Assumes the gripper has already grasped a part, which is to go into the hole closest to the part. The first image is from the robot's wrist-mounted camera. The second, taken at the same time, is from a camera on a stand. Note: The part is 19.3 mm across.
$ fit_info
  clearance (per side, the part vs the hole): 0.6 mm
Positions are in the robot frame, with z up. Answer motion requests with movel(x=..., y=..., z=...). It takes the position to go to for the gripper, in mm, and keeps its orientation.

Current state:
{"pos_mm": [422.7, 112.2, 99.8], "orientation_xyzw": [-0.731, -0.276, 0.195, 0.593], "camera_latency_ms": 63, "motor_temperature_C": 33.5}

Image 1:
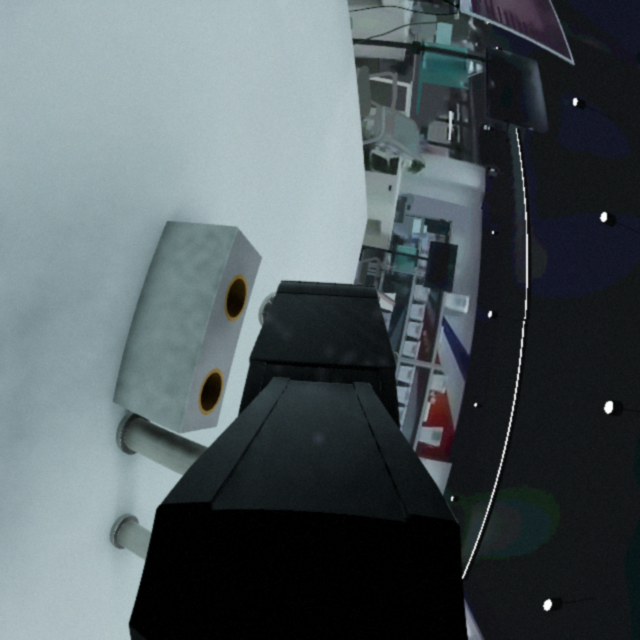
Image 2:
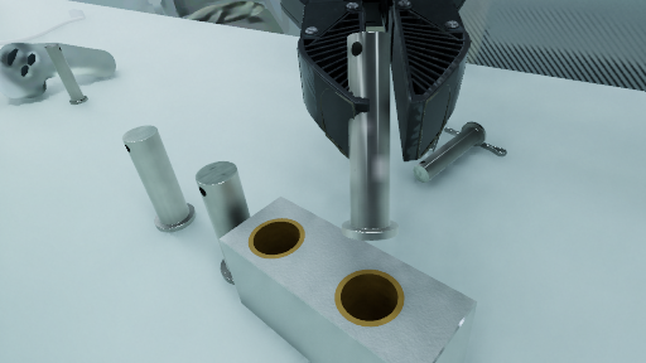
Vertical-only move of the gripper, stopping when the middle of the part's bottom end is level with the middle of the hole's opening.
movel(x=422.7, y=112.2, z=75.5)

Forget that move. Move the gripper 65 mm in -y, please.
movel(x=422.7, y=47.2, z=99.8)
